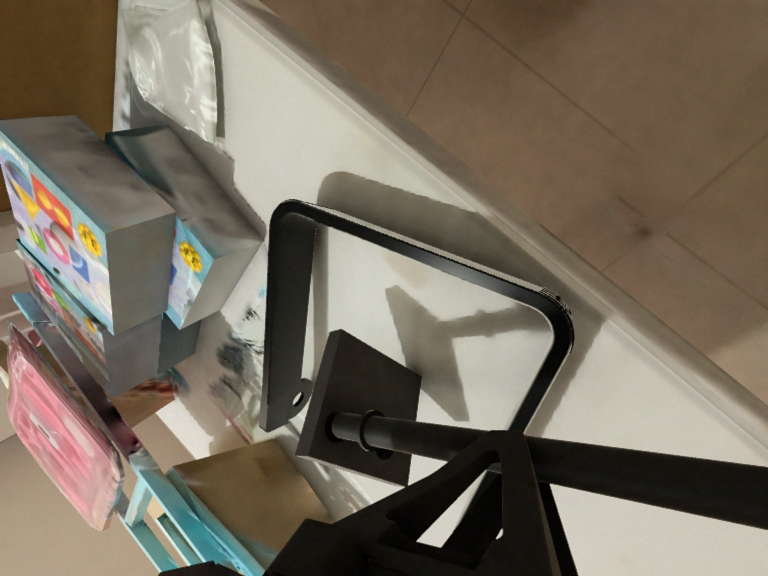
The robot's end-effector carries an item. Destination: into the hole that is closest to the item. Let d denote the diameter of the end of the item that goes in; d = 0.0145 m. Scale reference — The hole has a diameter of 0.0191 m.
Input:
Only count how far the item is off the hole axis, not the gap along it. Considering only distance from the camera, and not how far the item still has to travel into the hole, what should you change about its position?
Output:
Move it farther from the camera
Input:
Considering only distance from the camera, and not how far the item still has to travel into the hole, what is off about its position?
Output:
It is too close to the camera
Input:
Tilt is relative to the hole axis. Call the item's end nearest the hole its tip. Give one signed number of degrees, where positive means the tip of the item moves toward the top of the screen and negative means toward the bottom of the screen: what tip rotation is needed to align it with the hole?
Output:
-6.6
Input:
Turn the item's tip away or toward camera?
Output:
toward
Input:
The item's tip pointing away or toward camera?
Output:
away
